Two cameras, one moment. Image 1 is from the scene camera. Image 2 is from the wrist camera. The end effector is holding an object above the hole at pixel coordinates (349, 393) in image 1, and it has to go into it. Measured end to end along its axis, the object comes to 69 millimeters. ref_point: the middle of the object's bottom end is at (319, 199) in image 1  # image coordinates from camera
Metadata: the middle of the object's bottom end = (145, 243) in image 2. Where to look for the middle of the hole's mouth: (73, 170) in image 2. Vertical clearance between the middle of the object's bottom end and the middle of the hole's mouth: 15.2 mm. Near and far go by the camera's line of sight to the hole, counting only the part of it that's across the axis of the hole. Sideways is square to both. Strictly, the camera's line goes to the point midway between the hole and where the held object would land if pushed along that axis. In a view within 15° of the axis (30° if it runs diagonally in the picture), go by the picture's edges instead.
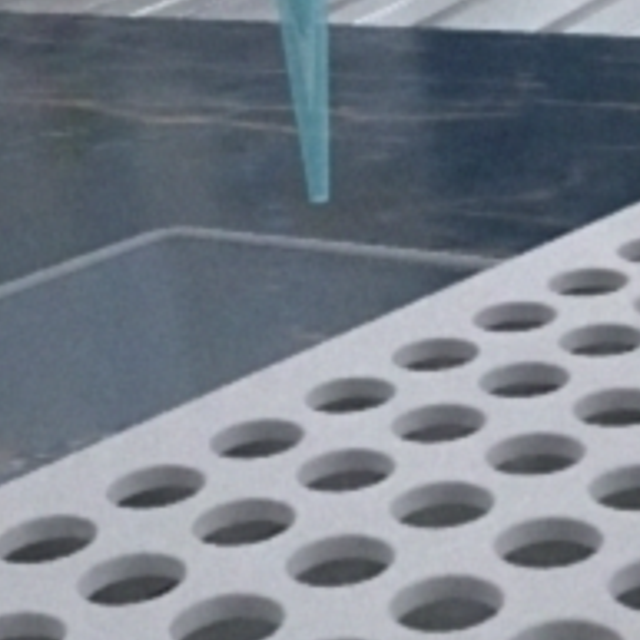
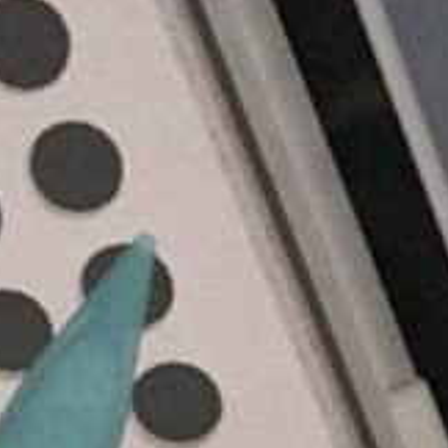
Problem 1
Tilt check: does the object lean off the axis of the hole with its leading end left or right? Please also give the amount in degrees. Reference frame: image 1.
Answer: left, 1°
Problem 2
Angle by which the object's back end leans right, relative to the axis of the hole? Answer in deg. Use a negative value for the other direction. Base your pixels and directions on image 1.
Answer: 1
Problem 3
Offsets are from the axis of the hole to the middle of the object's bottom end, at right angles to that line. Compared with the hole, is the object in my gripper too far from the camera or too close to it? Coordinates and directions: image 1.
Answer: It's too far from the camera.
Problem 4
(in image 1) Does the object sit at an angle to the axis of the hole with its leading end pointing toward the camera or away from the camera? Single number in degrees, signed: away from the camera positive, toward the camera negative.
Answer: 0
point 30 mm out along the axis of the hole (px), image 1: (311, 51)
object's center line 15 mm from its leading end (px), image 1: (303, 29)
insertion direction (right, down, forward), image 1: [0.08, 0.94, 0.34]
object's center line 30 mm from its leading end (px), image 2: (76, 394)
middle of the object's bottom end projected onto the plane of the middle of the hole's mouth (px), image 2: (168, 193)
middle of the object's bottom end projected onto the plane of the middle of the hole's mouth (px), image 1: (337, 361)
